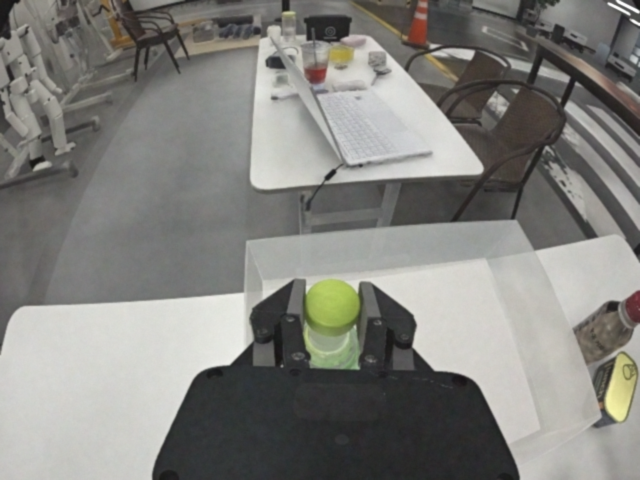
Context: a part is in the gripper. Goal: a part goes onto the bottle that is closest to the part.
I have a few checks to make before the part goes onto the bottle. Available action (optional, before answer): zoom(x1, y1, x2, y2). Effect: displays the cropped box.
zoom(290, 260, 400, 370)
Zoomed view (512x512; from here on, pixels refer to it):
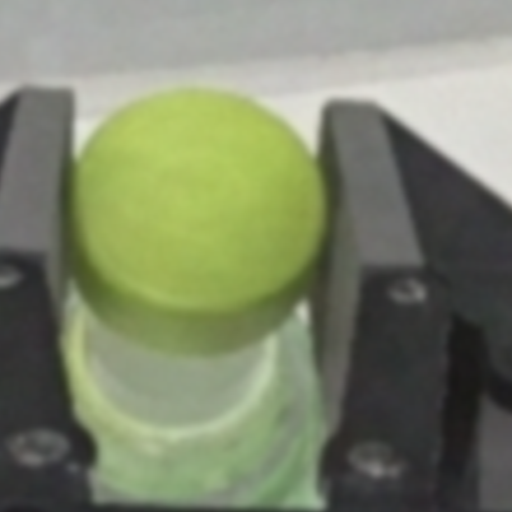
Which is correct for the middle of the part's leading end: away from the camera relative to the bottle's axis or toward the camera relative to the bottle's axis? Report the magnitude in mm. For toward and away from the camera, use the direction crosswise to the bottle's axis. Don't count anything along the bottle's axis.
Toward, 3 mm
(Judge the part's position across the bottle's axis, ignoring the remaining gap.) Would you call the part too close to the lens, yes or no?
Yes
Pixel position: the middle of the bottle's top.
[178, 315]
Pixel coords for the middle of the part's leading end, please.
[192, 242]
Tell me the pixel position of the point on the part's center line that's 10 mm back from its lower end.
[197, 203]
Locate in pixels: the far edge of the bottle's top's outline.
[188, 231]
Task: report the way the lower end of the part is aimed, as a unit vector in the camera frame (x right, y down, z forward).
[-0.02, 0.63, 0.78]
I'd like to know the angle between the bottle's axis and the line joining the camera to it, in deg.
22 degrees
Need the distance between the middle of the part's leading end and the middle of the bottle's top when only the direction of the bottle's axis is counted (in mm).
30 mm
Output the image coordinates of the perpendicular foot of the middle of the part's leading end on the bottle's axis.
[189, 219]
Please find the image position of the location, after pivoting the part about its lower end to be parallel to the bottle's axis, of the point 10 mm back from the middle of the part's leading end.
[197, 204]
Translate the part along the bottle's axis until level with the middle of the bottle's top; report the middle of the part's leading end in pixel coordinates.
[180, 335]
